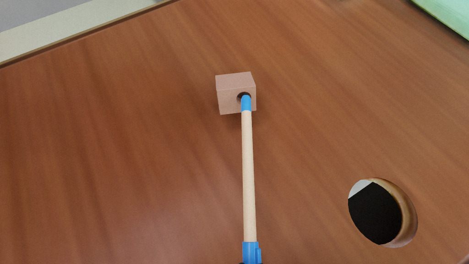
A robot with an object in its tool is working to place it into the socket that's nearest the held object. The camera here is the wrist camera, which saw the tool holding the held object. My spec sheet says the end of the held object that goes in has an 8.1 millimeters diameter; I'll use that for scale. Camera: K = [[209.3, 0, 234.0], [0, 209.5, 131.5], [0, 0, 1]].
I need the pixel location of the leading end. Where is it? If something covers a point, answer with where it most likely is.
(245, 96)
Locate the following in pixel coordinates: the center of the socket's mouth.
(243, 98)
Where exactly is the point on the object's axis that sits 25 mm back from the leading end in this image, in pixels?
(246, 125)
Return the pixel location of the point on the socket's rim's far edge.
(245, 104)
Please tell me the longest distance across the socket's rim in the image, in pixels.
15
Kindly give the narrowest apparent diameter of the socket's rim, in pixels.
13
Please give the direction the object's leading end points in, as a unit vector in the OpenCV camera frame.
[0.00, -0.91, 0.41]
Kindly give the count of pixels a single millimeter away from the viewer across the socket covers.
1.0
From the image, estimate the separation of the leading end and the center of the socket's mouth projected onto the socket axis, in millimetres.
14
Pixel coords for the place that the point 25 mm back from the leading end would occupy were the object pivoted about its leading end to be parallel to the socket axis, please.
(250, 114)
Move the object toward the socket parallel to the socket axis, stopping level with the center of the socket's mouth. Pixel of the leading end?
(243, 88)
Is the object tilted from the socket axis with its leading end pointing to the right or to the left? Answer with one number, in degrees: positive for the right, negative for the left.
12
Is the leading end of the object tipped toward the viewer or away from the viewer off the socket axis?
toward
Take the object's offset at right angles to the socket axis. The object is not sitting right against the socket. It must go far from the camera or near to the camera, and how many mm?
Far from the camera, by 9 mm.
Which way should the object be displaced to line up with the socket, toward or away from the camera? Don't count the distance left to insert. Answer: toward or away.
away
